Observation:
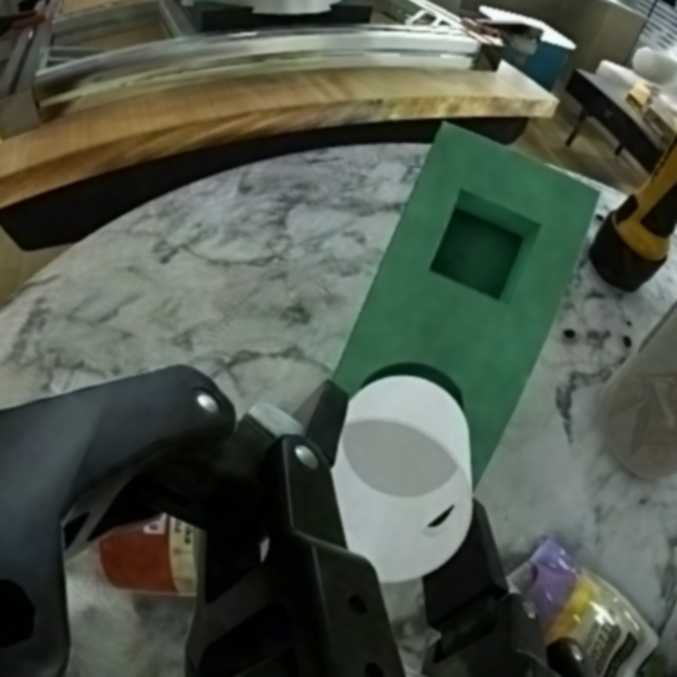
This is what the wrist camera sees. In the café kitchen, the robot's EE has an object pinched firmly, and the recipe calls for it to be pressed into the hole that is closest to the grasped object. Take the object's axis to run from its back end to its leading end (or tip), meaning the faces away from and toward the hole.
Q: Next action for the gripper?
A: Swing the object's back end 5 deg to the right and 4 deg toward the top of the picture, pivoting on its leading end. Shift the object 0.9 mm to the right and 1.8 mm toward the top of the picture. Then slide it straight in.
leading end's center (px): (403, 439)
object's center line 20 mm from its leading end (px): (395, 461)
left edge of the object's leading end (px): (339, 435)
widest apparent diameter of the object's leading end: 129 px
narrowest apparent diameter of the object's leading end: 122 px
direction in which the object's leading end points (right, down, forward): [0.19, -0.14, 0.97]

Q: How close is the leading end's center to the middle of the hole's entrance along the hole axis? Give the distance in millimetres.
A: Unclear when looking along the axis: about 5 to 23 mm. A side view would settle it.
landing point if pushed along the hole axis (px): (404, 430)
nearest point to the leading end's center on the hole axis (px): (406, 434)
